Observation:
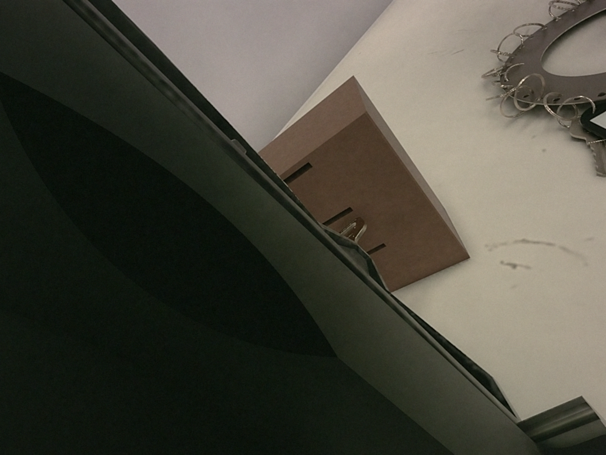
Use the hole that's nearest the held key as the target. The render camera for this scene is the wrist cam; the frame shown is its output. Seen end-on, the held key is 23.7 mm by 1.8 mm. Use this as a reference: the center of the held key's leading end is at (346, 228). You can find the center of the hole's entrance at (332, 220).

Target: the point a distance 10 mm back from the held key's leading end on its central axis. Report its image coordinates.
(347, 236)
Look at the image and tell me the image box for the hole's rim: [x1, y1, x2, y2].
[312, 206, 353, 232]
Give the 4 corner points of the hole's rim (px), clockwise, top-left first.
(312, 229), (349, 206), (353, 210), (316, 232)
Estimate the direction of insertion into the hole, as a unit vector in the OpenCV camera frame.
[0.00, -0.66, 0.75]
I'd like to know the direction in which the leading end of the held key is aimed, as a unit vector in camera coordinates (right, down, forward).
[0.10, -0.43, 0.90]
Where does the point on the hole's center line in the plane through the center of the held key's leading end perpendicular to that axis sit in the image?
(333, 231)
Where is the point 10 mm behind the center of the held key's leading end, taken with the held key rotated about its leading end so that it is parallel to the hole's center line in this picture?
(348, 241)
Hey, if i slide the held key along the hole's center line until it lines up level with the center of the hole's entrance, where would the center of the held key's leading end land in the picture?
(344, 216)
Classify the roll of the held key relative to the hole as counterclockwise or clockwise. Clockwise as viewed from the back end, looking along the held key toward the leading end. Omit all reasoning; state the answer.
counterclockwise
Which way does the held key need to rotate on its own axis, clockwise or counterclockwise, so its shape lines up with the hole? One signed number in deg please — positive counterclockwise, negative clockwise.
-8
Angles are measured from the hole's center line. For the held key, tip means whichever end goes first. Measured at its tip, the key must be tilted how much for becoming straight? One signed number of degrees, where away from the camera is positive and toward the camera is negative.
-17°
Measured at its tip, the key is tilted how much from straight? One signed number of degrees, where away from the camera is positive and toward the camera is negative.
+17°
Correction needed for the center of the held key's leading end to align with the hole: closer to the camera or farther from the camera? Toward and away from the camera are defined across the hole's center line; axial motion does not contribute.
farther
